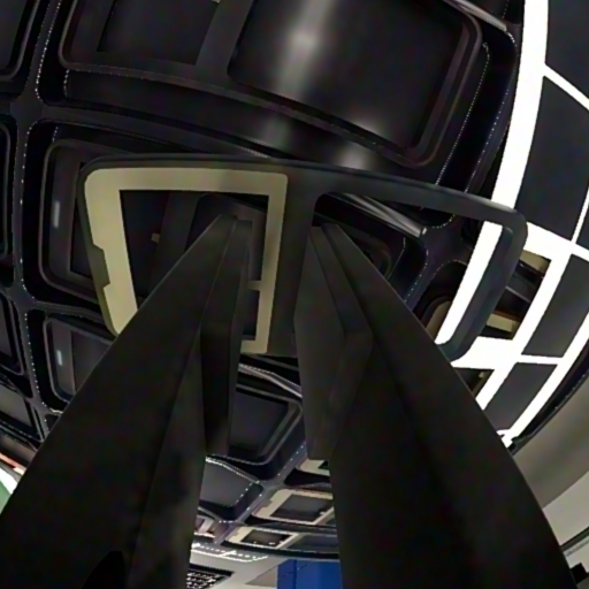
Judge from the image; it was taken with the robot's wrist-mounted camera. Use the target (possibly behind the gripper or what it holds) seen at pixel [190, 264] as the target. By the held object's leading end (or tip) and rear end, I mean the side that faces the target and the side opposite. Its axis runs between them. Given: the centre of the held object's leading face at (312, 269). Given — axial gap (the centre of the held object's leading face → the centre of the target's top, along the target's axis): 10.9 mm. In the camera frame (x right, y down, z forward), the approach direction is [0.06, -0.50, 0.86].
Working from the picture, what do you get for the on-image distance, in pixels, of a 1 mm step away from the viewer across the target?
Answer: 3.3
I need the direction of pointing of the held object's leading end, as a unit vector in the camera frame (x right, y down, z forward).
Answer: [0.03, -0.61, 0.79]
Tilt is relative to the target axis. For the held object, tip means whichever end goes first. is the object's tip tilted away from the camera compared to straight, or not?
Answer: no
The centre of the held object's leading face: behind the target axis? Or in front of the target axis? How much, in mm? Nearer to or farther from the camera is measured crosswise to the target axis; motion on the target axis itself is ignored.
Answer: In front, 12.6 mm
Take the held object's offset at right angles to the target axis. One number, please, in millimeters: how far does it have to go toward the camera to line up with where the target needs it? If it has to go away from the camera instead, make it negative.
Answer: -12.6 mm
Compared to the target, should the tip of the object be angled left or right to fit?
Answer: Right.
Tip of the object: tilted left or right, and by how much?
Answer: Left by 3.6°
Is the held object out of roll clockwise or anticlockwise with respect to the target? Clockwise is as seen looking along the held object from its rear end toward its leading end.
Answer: Anticlockwise
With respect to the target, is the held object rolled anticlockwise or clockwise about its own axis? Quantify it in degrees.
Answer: Anticlockwise, 14.6 deg
